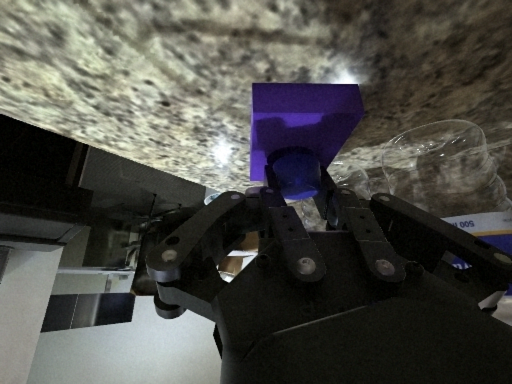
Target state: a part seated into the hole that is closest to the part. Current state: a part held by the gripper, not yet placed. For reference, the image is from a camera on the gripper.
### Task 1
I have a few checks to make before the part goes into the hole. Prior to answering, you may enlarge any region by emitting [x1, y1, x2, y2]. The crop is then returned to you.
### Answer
[260, 110, 380, 230]
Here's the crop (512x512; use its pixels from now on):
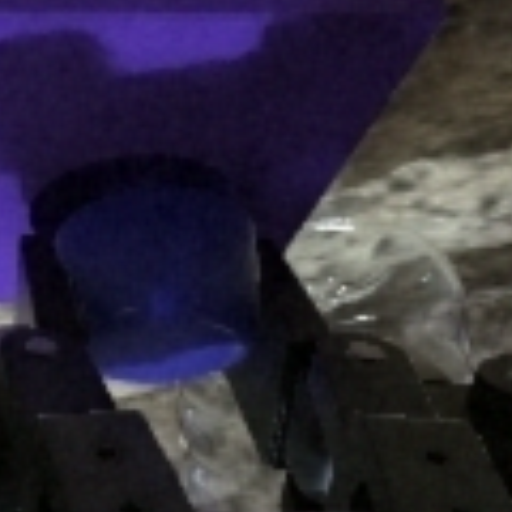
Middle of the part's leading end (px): [152, 239]
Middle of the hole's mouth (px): [130, 210]
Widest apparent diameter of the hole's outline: 208 px
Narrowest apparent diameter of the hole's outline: 100 px
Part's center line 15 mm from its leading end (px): [159, 323]
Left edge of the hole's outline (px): [29, 222]
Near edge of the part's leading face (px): [148, 184]
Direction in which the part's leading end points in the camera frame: [0.00, -0.91, 0.42]
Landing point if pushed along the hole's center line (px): [150, 213]
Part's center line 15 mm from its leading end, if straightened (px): [161, 325]
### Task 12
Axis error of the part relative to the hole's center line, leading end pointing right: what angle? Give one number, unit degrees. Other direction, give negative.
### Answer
1
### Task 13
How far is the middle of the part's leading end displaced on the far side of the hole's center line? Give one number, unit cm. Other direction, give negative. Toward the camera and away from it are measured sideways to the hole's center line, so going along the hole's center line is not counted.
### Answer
0.18
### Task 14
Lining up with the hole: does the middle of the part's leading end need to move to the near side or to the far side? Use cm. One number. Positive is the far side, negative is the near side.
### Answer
-0.18
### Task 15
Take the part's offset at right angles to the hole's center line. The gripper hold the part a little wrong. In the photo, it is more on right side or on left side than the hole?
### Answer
Right side
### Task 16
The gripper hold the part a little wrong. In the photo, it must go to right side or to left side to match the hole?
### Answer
Left side
